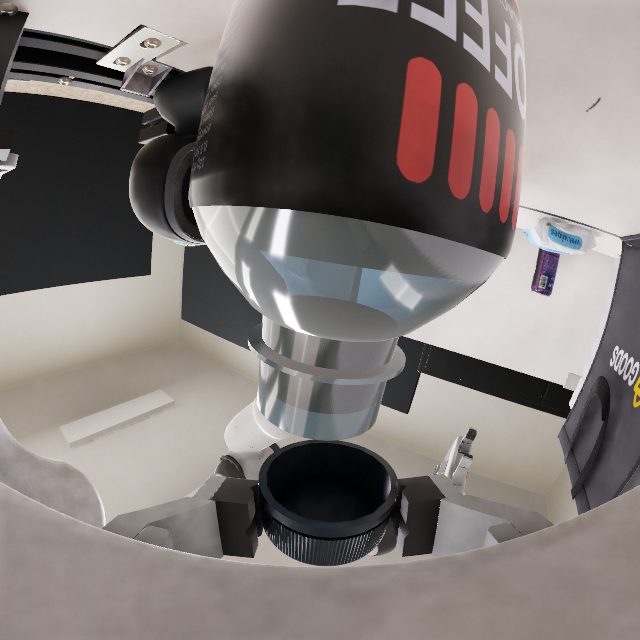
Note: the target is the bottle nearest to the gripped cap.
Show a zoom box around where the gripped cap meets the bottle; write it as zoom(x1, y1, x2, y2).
zoom(210, 300, 510, 600)
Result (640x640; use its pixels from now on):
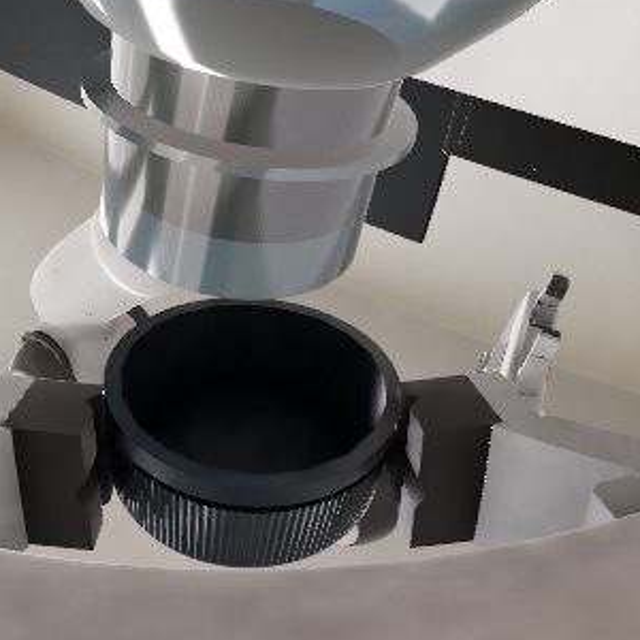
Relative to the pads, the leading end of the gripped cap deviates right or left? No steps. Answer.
Right
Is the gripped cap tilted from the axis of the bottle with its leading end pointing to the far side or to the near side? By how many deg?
3.5° to the far side
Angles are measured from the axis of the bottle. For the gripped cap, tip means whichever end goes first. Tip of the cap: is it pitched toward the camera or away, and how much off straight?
Away, 3.5°
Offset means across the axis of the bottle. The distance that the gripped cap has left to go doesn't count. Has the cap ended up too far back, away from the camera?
No
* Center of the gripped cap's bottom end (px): (254, 376)
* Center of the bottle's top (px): (229, 218)
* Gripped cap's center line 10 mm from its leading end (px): (248, 428)
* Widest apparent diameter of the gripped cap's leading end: 299 px
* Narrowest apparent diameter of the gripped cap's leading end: 190 px
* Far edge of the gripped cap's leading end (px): (266, 297)
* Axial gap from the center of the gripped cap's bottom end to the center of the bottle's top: 19.2 mm
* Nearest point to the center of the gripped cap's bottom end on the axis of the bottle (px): (209, 331)
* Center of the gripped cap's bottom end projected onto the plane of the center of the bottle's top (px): (281, 261)
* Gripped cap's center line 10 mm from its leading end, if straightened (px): (242, 424)
